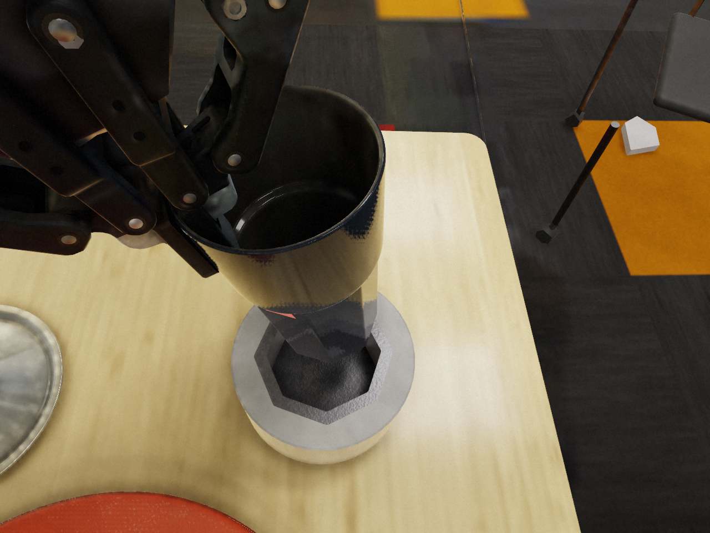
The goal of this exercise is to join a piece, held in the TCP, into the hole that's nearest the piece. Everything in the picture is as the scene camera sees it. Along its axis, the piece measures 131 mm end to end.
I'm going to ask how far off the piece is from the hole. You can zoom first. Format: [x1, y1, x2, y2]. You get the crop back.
[120, 50, 500, 430]
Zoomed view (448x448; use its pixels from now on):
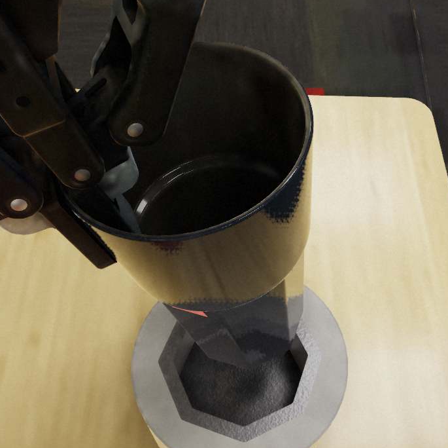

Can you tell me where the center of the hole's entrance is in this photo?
(241, 357)

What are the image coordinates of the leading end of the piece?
(248, 316)

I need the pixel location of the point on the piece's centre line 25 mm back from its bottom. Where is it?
(239, 293)

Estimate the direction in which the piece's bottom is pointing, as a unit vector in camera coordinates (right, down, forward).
[0.11, 0.51, 0.85]

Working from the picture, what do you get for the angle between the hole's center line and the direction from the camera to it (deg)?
20

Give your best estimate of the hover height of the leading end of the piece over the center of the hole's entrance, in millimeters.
5.3

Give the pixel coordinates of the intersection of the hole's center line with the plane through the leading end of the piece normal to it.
(241, 353)

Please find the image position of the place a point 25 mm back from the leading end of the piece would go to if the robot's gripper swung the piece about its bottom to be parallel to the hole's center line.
(249, 293)

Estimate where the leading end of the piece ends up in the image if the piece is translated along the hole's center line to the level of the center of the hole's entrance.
(247, 321)

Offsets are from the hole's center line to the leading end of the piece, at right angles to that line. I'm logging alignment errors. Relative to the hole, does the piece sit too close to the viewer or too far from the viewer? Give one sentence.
It sits too far from the viewer.

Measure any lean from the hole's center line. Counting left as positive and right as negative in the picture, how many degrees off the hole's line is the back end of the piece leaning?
10°

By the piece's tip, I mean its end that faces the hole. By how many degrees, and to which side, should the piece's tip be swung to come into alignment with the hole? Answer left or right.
10 degrees, left

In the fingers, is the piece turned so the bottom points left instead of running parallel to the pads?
Yes

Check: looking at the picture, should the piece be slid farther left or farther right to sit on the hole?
Farther left

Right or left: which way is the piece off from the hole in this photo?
It's off to the right.
